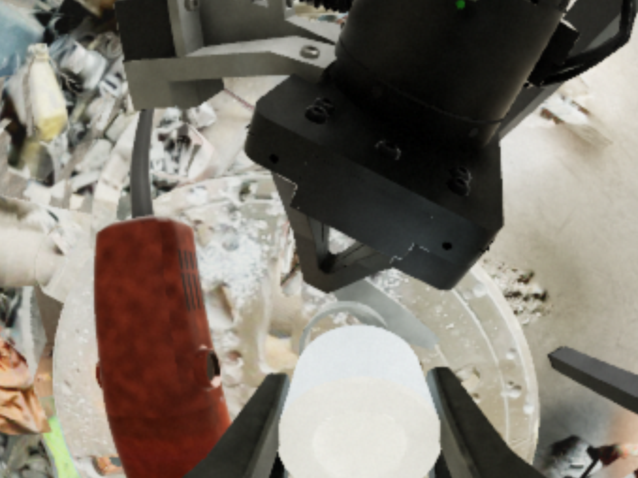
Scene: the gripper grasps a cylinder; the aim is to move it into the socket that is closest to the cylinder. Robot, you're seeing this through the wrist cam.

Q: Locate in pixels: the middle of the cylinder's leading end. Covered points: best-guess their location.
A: [358, 380]
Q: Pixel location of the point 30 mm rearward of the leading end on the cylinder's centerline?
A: [359, 443]
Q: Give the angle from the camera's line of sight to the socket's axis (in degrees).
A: 13 degrees
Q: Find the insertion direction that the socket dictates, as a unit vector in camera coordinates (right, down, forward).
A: [0.03, 0.21, 0.98]
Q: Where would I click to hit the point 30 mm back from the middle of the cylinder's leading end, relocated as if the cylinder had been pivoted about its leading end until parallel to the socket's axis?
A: [356, 419]
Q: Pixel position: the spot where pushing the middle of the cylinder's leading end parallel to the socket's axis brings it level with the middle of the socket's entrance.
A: [359, 338]
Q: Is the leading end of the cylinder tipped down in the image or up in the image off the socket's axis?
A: up
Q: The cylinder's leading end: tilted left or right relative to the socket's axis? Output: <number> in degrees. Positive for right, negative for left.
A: -1
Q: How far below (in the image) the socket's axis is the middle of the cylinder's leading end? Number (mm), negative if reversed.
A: -6.2
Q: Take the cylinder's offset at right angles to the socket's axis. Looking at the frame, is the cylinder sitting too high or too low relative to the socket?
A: Too high
